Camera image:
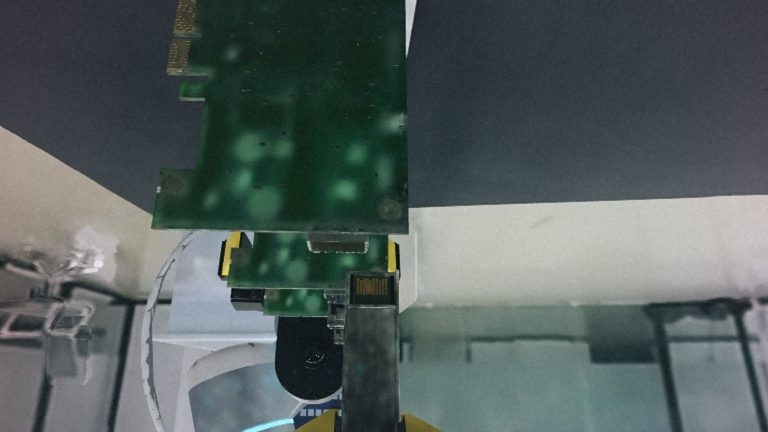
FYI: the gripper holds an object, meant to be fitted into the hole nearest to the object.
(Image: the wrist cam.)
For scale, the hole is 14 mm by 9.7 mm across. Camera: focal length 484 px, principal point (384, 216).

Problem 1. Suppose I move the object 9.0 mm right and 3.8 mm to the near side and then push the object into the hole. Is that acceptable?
No. That move goes the wrong way. Roll the object 2 degrees counterclockwise, as seen from its rear end. Shift the object 9.0 mm left and 3.8 mm to the near side. Then push it straight in.
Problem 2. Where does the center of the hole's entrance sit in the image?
(338, 246)
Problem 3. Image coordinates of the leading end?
(371, 270)
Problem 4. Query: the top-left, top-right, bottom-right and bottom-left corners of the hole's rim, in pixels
(309, 241), (365, 242), (364, 252), (312, 251)
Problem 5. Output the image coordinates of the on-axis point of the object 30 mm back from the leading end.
(370, 390)
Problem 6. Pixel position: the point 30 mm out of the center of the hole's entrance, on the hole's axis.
(333, 368)
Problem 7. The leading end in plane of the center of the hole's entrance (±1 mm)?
No
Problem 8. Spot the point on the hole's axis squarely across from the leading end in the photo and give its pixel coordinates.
(337, 266)
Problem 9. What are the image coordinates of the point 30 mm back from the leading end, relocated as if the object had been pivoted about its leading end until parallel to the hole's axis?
(370, 390)
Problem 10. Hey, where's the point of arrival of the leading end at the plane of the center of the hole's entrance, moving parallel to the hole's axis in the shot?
(372, 251)
